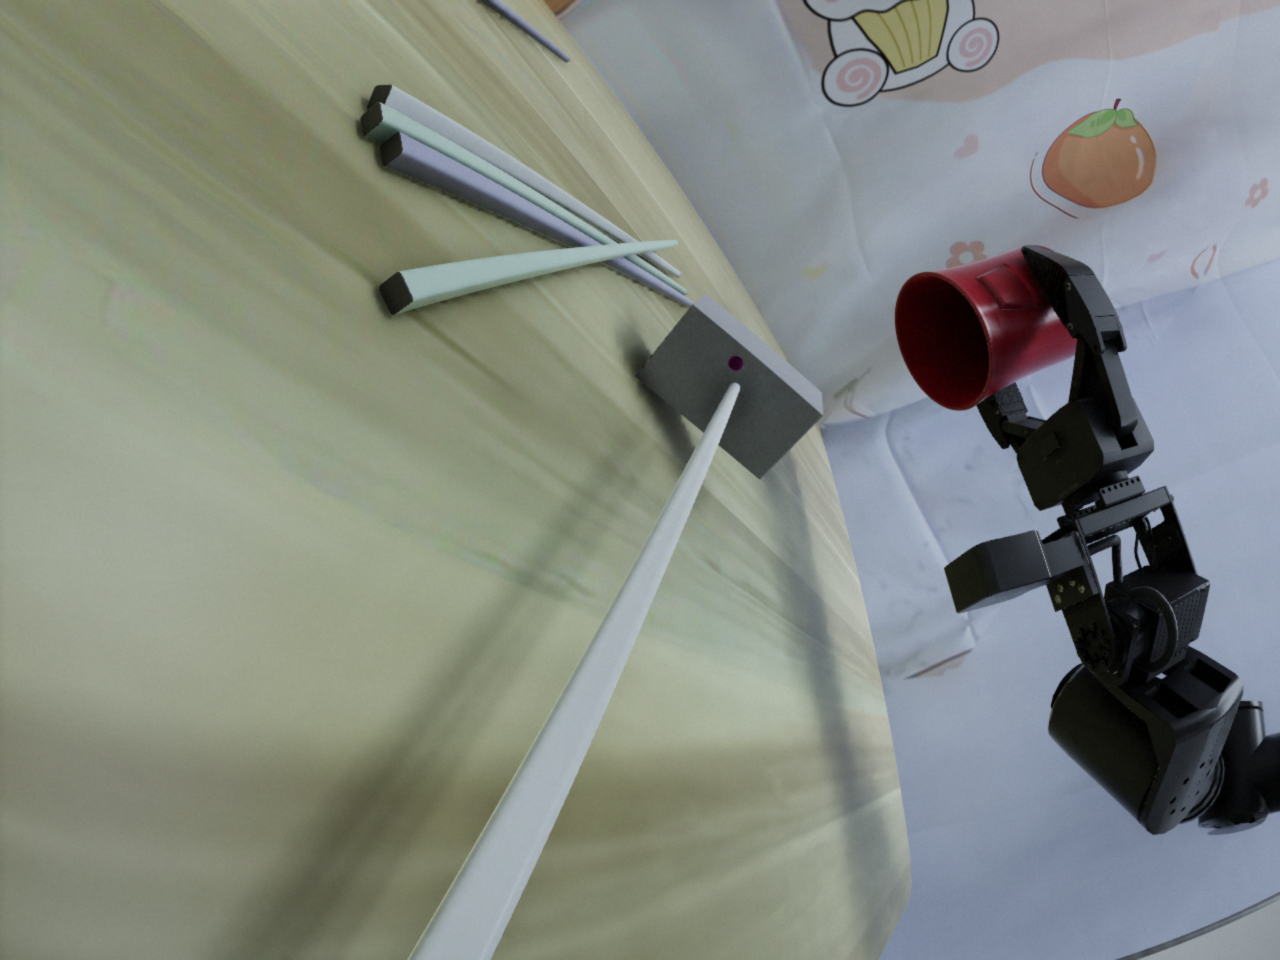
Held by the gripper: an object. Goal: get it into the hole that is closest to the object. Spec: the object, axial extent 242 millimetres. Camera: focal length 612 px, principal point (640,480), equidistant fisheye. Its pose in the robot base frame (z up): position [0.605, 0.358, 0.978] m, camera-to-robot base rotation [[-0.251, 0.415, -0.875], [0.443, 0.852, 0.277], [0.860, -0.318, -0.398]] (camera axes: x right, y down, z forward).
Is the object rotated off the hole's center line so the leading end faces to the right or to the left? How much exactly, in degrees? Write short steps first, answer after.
Leading end at (735,387)
50 mm back along its center line: (713,432)
If it were straight, that would be at (716,433)
The difference has a component of 3.2 px to the left
At about 3.38 px/mm, that's 3.2 / 3.38 = 0.9 mm
Its tail end leans asin(0.9 / 50) = 1° that way, so its leading end points to the right
Final answer: right, 1 degree
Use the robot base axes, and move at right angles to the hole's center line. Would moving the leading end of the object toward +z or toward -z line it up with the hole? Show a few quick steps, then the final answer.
Move to the right ≈ -3.2 mm, along [0.00, 0.72, 0.69]
Move away from the viewer ≈ -6.9 mm, along [0.00, 0.69, -0.72]
z: -3.2 × 0.69 + -6.9 × -0.72 = 2.8 mm
Final answer: +z
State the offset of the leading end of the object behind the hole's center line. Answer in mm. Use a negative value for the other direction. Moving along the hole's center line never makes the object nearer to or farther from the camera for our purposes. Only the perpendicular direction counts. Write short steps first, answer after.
Leading end at (735,387), hole at (735,363)
Gap along the axis ≈ 6.1 mm
Pushed straight in, it lands at (736,382)
Its miss has a component of 17.4 px away from the viewer
Scale that way ≈ 2.52 px/mm
Offset = 17.4 / 2.52 = 6.9 mm
Final answer: 6.9
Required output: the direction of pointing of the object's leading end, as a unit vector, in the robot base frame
[-1.00, 0.01, 0.01]
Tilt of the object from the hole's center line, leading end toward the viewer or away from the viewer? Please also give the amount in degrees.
0 degrees
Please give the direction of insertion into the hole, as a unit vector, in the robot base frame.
[-1.00, 0.00, 0.00]
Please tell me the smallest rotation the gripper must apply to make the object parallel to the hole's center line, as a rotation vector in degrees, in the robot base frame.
[0, -1, 1]
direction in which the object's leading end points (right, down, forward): [0.27, -0.41, 0.87]
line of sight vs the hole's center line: 15 degrees
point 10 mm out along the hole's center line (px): (732,369)
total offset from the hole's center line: 7.6 mm
